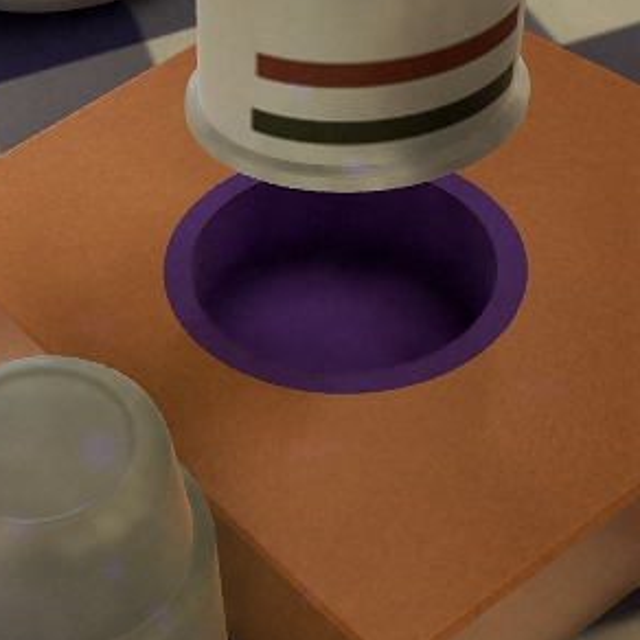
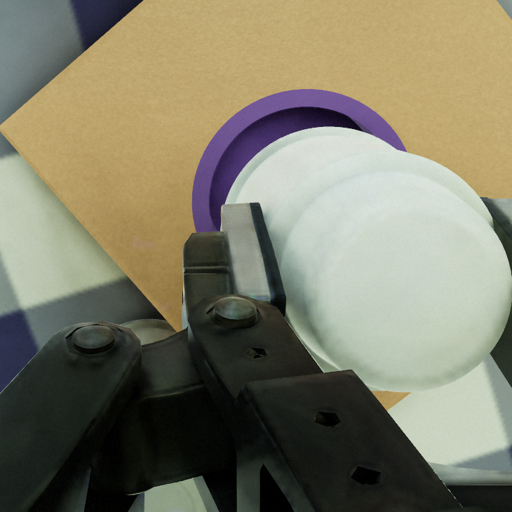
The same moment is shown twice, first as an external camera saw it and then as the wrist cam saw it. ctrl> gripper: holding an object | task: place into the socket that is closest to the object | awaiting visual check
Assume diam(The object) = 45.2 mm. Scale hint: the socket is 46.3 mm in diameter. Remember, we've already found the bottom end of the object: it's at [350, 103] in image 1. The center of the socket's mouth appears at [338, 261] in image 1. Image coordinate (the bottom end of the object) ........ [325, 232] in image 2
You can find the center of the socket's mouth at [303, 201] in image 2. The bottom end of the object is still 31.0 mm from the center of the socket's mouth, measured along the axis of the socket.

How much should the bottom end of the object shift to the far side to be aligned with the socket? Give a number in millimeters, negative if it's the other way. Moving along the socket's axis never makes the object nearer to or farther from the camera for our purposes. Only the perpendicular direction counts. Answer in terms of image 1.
0.6
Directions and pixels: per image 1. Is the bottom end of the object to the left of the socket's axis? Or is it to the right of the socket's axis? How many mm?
right, 0.2 mm
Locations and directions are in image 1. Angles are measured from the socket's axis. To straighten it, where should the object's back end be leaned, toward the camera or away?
It should be leaned toward the camera.
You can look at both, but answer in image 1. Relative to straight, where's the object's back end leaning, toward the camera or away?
It's leaning away from the camera.
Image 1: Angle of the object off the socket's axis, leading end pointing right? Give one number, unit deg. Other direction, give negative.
0.6
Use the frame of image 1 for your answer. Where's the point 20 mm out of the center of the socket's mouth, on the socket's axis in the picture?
[345, 162]
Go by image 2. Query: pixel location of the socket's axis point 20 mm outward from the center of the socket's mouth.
[316, 218]
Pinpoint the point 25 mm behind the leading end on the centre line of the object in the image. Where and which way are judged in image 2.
[349, 249]
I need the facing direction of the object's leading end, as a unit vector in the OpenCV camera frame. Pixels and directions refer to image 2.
[0.03, -0.10, 0.99]
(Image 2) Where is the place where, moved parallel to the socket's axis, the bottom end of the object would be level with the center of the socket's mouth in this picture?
[304, 203]
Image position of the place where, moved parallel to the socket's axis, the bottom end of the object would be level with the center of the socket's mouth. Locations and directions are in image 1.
[340, 264]
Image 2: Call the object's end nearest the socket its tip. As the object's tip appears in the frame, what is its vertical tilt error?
Tip tilted down
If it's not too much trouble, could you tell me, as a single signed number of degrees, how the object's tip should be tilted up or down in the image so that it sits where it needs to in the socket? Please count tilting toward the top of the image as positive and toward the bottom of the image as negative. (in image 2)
+6.0°
